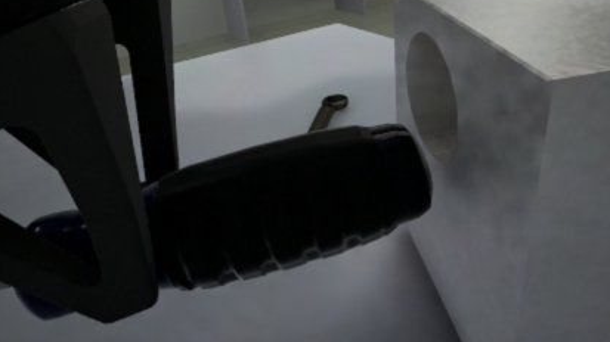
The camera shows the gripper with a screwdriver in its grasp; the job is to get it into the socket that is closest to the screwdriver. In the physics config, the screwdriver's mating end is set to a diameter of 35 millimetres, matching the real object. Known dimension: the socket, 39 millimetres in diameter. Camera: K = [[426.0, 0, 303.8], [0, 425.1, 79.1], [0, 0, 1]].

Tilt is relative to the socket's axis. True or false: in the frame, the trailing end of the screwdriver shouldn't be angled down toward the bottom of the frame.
True
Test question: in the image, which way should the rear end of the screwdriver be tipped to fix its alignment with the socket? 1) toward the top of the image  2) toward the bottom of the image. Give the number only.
1
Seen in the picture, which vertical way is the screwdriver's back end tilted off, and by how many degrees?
Down, 6°
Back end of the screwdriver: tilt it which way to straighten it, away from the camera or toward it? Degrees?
Toward the camera, 4°
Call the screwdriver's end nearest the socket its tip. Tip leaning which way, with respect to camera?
Toward the camera.
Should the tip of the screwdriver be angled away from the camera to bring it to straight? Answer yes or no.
yes
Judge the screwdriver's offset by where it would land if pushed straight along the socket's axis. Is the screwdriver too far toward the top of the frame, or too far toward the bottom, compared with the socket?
Too far toward the bottom
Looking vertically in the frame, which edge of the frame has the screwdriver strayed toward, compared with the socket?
The bottom edge
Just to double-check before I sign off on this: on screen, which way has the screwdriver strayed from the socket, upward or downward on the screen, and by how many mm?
Downward, 19 mm
